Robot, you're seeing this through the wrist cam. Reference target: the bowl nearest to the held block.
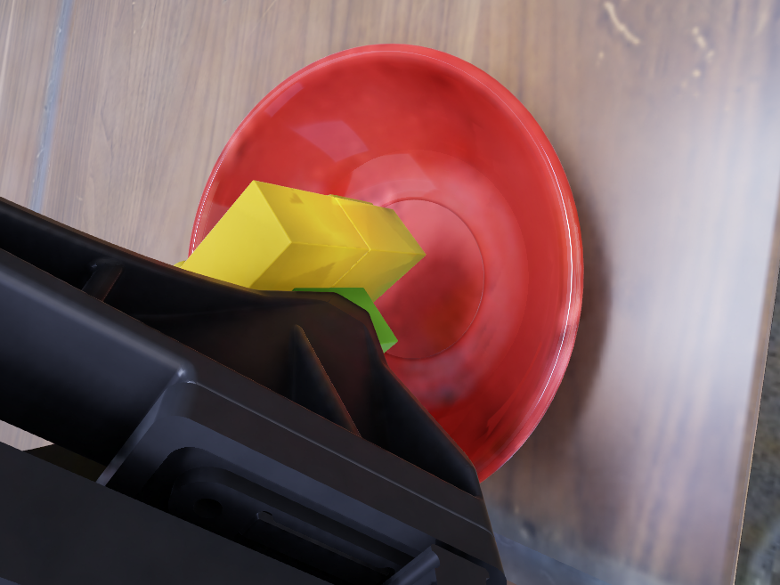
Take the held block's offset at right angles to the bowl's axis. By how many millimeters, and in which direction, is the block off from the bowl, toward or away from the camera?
8 mm toward the camera

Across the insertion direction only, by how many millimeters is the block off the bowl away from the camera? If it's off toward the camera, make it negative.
-8 mm

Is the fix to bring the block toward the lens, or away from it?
Away from the lens, 8 mm.

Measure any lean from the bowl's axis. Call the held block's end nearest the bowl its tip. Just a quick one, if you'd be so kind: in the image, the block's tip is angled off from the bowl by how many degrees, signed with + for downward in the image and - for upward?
-3°

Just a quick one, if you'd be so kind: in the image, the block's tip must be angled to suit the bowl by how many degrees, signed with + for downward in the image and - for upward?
+3°

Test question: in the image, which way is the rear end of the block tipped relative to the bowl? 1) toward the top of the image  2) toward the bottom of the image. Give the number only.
2

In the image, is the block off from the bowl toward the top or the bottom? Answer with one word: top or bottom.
bottom

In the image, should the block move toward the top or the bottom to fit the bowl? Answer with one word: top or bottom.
top

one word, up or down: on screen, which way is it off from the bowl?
down
